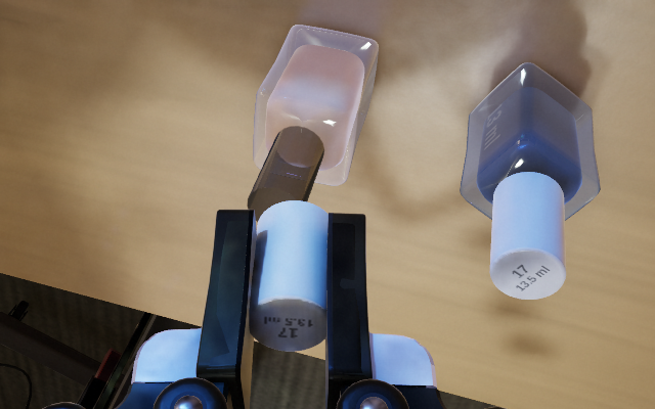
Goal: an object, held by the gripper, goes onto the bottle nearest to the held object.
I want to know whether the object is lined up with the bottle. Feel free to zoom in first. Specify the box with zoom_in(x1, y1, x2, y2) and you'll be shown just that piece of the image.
zoom_in(180, 110, 420, 350)
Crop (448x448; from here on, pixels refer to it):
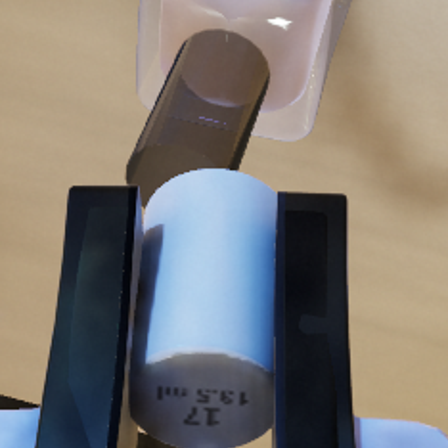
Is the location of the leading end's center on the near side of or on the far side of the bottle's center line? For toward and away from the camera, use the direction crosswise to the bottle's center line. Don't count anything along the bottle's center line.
Near side
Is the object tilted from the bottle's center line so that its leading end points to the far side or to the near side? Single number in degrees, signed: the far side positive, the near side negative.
4
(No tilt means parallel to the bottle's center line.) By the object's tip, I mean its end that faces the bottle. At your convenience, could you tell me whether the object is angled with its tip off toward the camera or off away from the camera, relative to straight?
Away
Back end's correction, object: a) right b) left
b
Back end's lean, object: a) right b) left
a
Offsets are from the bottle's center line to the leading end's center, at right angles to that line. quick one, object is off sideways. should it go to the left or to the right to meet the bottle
to the left
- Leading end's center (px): (217, 223)
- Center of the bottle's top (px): (176, 185)
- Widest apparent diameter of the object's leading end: 146 px
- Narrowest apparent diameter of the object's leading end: 108 px
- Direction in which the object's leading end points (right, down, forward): [0.02, -0.65, 0.76]
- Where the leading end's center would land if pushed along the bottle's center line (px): (233, 179)
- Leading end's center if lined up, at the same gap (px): (158, 228)
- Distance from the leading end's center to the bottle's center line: 7.6 mm
